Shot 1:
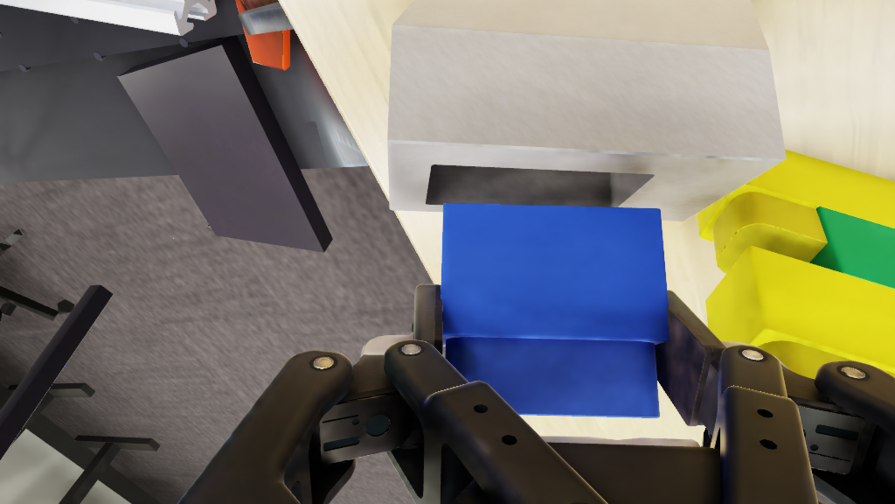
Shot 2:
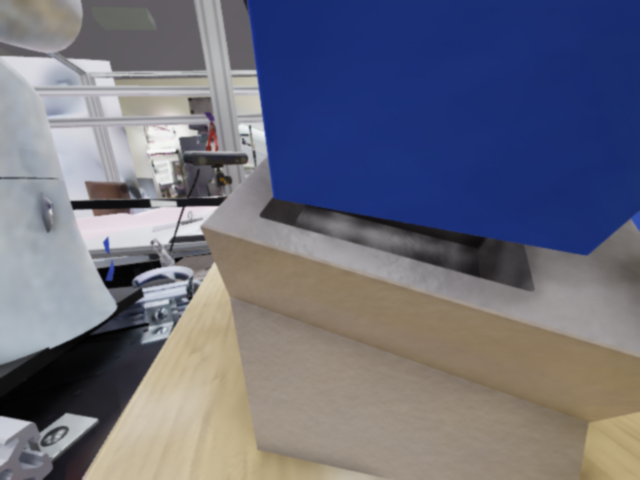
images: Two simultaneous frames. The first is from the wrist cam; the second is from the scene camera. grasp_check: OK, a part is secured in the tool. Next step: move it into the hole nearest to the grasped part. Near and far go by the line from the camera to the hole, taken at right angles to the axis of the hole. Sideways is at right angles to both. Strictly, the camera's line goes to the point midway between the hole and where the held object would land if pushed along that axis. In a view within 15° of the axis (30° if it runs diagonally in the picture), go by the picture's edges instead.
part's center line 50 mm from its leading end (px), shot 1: (546, 385)
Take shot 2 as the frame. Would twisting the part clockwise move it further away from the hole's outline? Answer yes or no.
No
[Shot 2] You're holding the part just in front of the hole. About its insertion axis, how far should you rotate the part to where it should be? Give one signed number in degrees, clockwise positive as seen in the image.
+5°
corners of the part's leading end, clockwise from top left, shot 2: (310, 137), (539, 170), (590, 257), (271, 198)
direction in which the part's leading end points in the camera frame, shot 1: [0.02, -0.96, 0.27]
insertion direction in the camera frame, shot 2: [-0.03, 0.68, 0.74]
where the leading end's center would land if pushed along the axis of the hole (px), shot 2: (405, 213)
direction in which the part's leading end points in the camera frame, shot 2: [-0.02, 0.69, 0.72]
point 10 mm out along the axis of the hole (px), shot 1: (532, 220)
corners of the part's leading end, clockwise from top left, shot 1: (443, 202), (661, 208), (627, 239), (443, 234)
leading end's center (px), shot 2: (416, 183)
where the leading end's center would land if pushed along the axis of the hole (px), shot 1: (541, 192)
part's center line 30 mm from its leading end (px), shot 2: (469, 27)
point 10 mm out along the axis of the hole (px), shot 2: (402, 176)
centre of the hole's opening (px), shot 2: (392, 207)
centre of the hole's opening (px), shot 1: (531, 190)
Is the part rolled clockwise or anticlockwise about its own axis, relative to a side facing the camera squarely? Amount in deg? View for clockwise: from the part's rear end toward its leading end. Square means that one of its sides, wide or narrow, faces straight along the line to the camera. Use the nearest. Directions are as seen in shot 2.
anticlockwise, 9 degrees
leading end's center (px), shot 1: (543, 222)
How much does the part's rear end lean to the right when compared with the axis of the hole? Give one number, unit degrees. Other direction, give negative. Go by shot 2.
-1
